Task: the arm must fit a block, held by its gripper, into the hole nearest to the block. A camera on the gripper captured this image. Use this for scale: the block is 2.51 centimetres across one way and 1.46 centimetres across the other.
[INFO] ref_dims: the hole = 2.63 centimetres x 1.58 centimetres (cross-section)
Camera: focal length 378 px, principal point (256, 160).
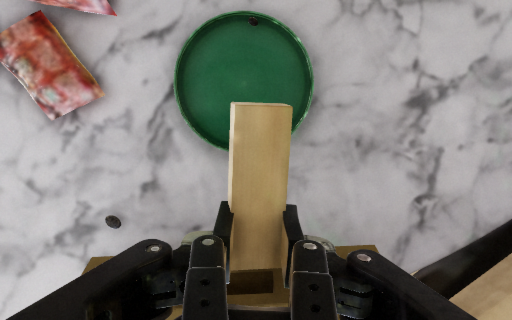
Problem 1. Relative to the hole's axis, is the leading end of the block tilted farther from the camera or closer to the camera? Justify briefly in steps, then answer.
If it were straight, the block would be seen about 53° from end-on
It's seen about 62° from end-on
Its tail end leans 62 - 53 = 9° farther from the camera, so its leading end points closer to the camera
Answer: Closer
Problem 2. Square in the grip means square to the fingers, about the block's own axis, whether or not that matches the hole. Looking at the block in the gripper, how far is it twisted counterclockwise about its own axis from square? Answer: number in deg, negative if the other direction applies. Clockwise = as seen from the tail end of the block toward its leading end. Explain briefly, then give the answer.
Across its leading end, its midline runs from (227, 263) to (278, 261)
Square in the fingers, that would run from (227, 261) to (279, 263)
So it's rolled about 11° counterclockwise
Answer: 11
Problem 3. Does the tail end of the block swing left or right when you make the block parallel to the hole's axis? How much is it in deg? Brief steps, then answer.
Leading end at (253, 262)
50 mm back along its center line: (258, 161)
If it were straight, that would be at (249, 166)
The difference has a component of 9.6 px right
At about 2.26 px/mm, that's 9.6 / 2.26 = 4.2 mm
Its tail end leans asin(4.2 / 50) = 5° that way, so its leading end points left
Answer: Left, 5°
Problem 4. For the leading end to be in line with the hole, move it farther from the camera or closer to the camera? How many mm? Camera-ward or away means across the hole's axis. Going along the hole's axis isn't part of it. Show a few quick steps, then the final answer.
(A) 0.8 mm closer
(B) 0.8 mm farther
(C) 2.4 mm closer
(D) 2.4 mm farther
Leading end at (253, 262), hole at (246, 282)
Gap along the axis ≈ 10.1 mm
Pushed straight in, it lands at (253, 279)
Its miss has a component of 3.3 px farther from the camera
Scale that way ≈ 1.37 px/mm
Offset = 3.3 / 1.37 = 2.4 mm
Answer: C
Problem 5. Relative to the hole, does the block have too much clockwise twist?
No.
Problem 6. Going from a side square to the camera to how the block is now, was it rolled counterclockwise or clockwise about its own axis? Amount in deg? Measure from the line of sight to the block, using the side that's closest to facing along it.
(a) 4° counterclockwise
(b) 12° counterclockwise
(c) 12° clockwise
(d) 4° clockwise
b
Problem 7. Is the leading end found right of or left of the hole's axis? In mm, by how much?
Right, 3.5 mm
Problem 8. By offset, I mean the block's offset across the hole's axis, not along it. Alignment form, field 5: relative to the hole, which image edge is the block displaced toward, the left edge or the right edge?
Right edge
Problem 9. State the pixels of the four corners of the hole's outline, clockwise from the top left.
(220, 273), (272, 271), (275, 292), (218, 295)
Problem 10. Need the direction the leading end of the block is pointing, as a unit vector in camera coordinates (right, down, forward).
[-0.05, 0.97, 0.22]
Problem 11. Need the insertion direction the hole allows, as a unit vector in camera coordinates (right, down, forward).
[0.03, 0.93, 0.38]
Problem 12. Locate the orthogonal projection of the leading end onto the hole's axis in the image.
(246, 265)
